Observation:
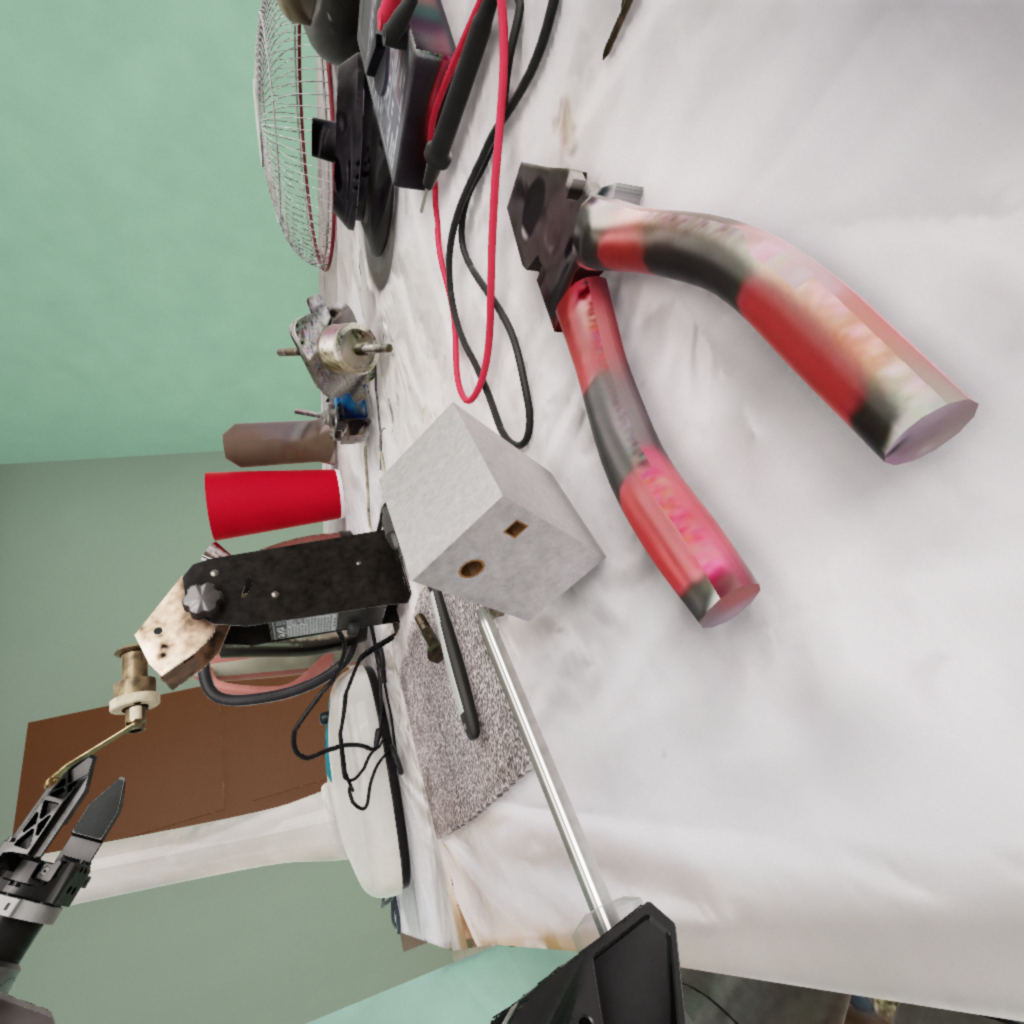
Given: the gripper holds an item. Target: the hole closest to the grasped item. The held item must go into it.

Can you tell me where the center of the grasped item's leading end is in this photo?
(480, 610)

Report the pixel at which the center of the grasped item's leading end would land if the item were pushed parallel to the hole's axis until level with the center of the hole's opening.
(462, 566)

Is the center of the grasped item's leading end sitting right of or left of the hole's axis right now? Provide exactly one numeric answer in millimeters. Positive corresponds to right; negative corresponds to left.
-2.3

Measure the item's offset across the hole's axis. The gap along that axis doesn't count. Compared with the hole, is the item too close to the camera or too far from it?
Too close

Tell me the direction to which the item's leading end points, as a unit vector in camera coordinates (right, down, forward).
[-0.36, -0.66, 0.66]

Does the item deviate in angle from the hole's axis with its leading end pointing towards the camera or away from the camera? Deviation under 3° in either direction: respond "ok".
ok

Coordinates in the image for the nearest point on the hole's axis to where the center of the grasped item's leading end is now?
(490, 612)

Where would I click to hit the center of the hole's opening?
(471, 568)

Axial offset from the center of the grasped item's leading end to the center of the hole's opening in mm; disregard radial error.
17.3 mm
